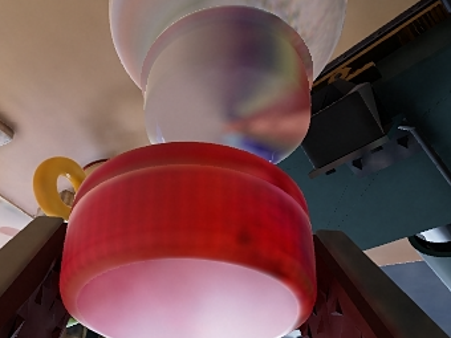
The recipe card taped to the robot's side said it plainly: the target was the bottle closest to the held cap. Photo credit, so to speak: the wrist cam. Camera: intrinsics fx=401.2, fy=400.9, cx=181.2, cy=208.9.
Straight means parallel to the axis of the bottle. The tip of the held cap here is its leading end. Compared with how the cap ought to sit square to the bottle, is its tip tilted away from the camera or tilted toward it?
Away from the camera

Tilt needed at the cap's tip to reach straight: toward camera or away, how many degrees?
Toward, 6°

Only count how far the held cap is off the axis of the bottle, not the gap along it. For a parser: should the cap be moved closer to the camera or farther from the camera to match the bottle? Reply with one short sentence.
It should be moved farther from the camera.

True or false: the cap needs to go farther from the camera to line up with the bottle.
True

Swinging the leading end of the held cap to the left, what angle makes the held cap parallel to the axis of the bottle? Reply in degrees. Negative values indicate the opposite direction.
-1

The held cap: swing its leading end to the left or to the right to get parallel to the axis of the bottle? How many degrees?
Right, 1 degree
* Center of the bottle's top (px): (225, 127)
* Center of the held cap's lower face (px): (189, 224)
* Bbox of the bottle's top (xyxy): [143, 57, 310, 177]
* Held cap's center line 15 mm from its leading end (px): (186, 302)
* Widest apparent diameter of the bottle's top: 167 px
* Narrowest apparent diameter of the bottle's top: 118 px
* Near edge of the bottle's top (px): (230, 57)
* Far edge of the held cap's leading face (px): (192, 279)
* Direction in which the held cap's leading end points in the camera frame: [0.04, -0.79, 0.62]

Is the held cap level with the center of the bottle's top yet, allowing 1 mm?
No
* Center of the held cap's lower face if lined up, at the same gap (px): (227, 231)
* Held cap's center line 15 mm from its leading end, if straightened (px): (185, 305)
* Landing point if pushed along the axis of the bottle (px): (193, 120)
